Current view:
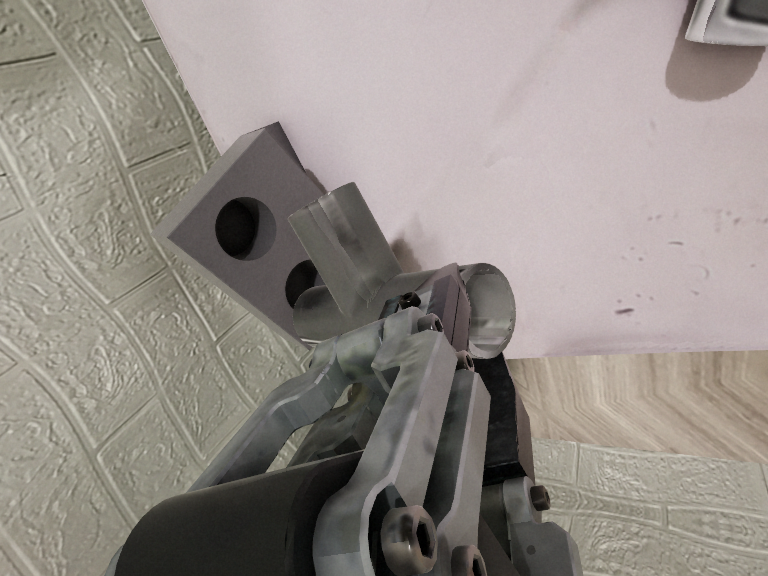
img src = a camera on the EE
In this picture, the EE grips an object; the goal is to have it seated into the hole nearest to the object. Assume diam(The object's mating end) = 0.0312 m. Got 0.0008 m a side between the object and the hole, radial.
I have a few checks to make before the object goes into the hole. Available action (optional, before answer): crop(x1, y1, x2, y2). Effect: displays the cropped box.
crop(150, 200, 410, 460)
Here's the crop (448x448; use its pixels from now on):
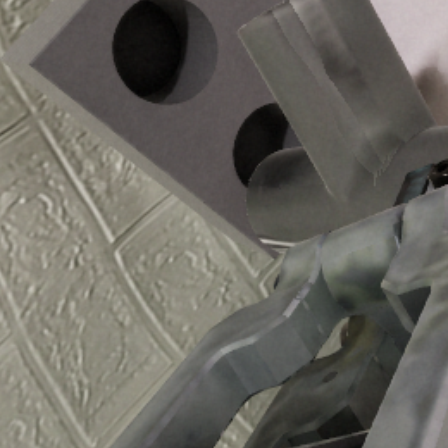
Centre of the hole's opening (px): [277, 150]
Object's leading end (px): [292, 201]
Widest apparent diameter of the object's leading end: 106 px
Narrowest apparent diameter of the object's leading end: 91 px
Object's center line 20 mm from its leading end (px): [330, 199]
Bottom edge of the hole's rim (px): [262, 197]
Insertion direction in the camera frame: [-0.64, -0.13, 0.76]
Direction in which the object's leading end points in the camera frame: [-0.62, 0.07, 0.78]
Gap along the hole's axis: 0.0321 m
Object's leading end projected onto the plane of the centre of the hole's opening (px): [241, 183]
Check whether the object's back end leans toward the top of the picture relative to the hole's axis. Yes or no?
Yes
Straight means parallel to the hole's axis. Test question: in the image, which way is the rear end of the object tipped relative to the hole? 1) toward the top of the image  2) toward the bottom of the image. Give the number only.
1
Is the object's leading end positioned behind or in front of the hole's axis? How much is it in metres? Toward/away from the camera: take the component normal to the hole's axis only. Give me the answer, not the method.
0.0095 m in front
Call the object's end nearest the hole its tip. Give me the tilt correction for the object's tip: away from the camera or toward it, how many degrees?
Toward the camera, 4°
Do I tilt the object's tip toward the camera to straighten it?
Yes.
